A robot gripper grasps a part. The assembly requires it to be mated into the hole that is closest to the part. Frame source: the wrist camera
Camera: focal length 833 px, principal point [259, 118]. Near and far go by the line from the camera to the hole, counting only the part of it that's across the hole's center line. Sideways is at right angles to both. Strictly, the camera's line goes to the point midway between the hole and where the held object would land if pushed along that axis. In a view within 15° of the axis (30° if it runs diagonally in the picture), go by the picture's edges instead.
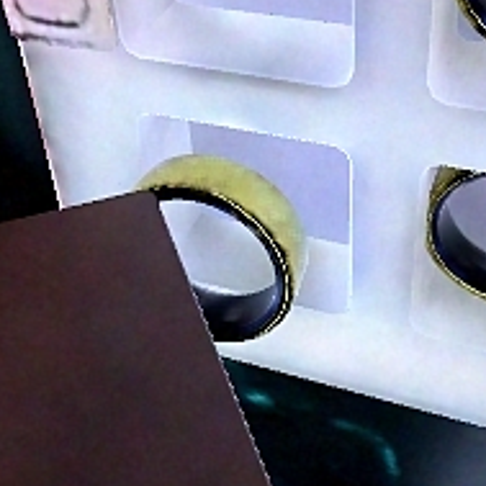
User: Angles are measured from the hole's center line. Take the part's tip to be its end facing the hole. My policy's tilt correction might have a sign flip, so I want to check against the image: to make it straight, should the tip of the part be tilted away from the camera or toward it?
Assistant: The tip should be tilted toward the camera.
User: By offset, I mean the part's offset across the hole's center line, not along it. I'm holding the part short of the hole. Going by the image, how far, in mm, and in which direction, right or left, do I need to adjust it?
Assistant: 2.0 mm, right
